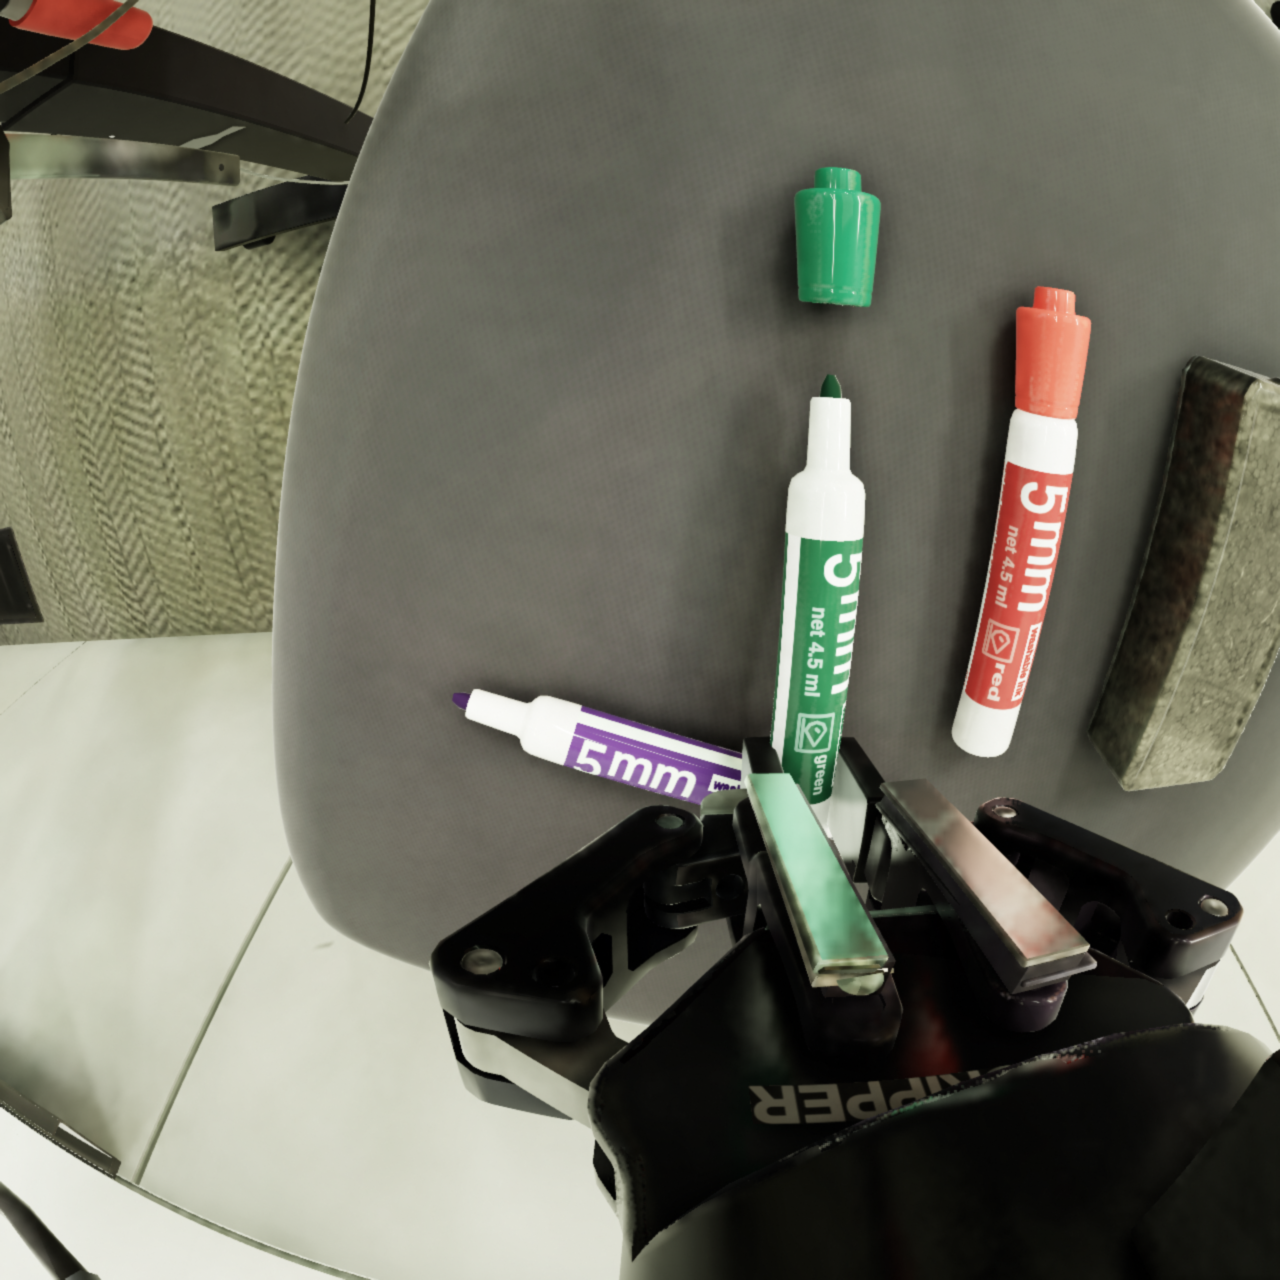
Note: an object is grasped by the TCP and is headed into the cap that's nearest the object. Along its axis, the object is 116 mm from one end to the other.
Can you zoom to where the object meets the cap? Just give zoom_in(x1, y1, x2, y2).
zoom_in(740, 280, 1000, 540)
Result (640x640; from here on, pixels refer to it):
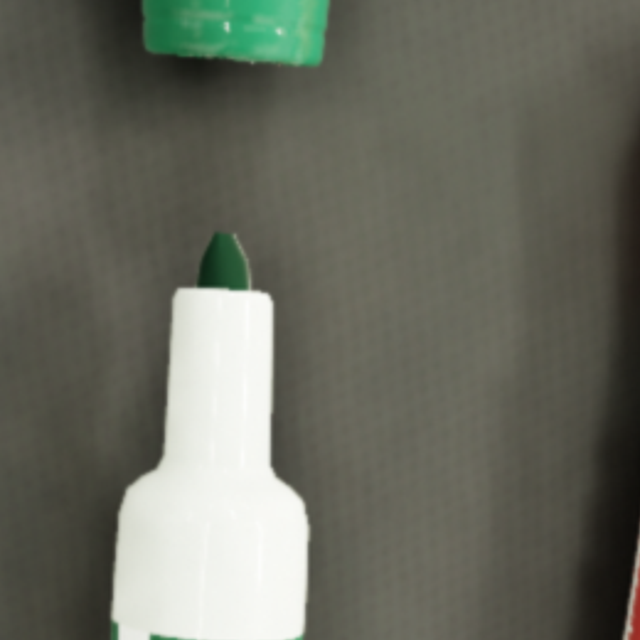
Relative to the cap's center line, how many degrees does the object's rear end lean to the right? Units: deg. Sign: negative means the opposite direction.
+2
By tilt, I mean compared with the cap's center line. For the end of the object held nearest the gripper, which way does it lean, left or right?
right
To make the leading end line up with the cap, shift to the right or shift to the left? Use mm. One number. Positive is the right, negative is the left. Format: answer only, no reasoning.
0
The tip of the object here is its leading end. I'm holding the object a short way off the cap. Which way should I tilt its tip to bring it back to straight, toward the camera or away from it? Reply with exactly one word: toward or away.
toward
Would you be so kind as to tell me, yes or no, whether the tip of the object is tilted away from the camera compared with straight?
Yes
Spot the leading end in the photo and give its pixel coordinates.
x=224, y=233
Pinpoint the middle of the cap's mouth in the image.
x=232, y=59
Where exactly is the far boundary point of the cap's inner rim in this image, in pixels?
x=232, y=59
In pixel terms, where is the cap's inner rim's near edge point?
x=232, y=58
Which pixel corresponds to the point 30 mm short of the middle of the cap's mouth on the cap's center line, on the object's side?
x=212, y=387
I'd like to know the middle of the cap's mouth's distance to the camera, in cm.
14.8 cm
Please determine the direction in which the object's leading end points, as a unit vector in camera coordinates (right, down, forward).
[0.00, -0.94, -0.34]
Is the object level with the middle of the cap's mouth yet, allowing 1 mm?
No
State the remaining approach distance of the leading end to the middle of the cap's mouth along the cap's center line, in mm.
16 mm
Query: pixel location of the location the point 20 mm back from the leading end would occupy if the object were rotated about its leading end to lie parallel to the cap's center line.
x=208, y=452
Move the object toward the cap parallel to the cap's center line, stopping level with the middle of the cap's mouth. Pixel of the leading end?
x=234, y=58
